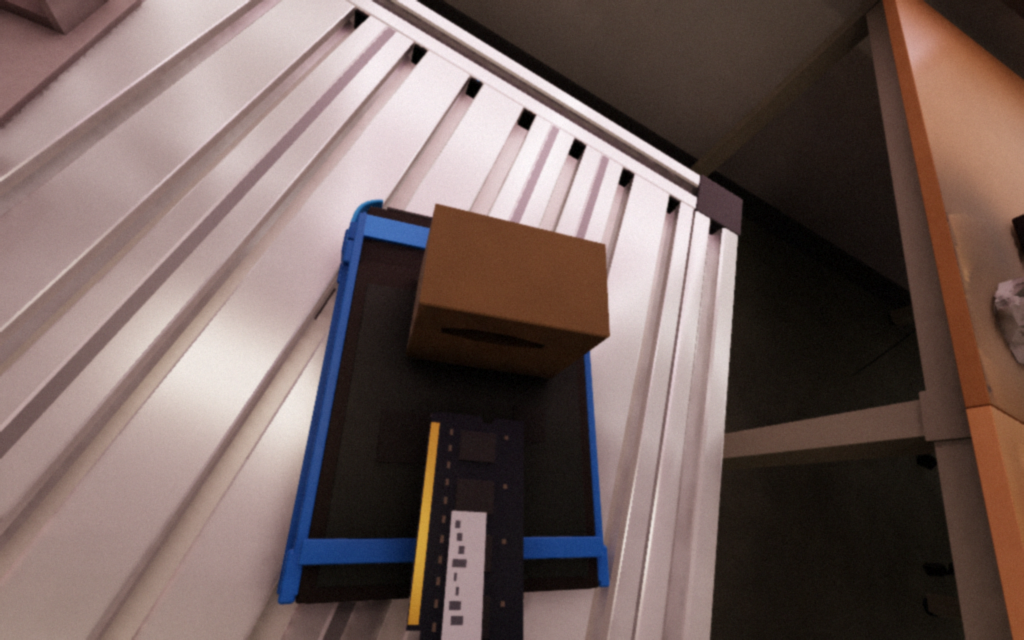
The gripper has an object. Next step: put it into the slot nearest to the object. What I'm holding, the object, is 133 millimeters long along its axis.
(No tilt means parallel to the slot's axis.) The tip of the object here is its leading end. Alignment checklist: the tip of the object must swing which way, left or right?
right
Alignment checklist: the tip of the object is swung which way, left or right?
left
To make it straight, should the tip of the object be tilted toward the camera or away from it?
The tip should be tilted 6° toward the camera.
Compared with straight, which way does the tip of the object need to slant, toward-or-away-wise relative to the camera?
Toward the camera
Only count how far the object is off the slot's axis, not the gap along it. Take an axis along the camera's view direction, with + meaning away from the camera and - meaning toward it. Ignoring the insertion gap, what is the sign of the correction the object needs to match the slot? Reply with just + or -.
-
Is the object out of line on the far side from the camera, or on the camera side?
On the far side from the camera, 6 mm.
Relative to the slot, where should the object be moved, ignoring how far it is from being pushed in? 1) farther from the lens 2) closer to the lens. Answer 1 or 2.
2
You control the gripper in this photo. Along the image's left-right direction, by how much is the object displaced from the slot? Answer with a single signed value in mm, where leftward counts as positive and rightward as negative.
+3 mm
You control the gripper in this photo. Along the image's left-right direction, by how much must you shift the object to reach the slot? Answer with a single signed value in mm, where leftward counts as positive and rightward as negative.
-3 mm
